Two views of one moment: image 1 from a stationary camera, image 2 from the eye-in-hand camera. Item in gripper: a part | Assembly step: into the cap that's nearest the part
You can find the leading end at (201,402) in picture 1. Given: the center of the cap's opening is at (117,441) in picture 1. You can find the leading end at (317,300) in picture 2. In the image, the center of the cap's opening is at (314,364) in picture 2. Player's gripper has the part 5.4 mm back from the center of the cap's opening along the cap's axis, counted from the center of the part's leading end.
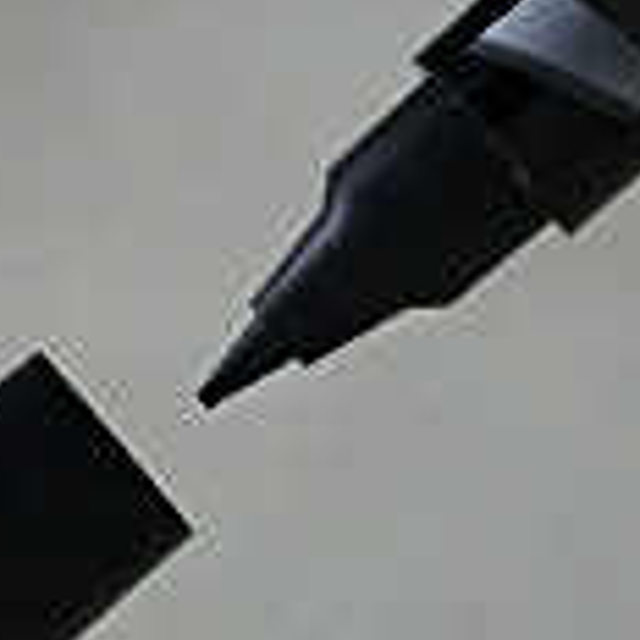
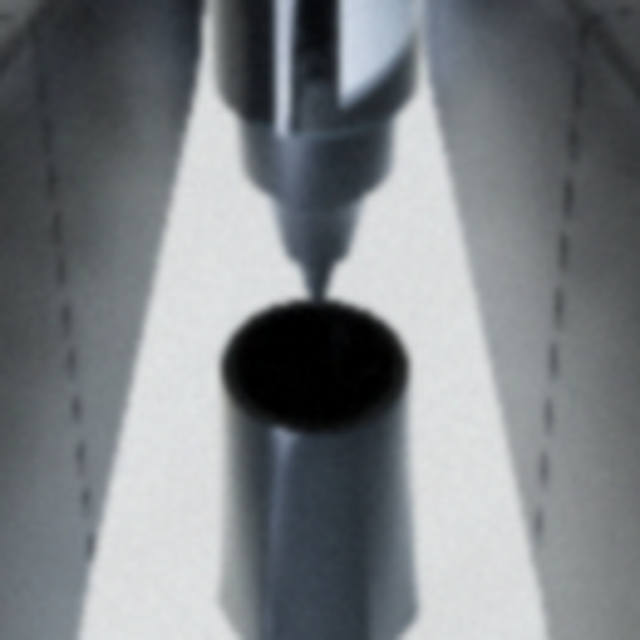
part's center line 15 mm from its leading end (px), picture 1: (388,237)
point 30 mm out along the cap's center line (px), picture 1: (497,116)
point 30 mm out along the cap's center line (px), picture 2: (310,60)
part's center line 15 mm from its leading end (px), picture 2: (316,154)
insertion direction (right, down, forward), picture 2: [0.07, 0.76, 0.65]
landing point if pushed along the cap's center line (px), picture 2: (318,349)
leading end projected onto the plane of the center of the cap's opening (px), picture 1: (133,460)
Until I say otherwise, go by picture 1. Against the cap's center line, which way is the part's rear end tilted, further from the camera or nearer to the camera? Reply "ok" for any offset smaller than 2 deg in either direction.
ok
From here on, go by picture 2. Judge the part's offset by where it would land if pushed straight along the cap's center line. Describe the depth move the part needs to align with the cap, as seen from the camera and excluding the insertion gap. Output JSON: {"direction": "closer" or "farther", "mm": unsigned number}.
{"direction": "closer", "mm": 1.6}
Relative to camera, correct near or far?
Near
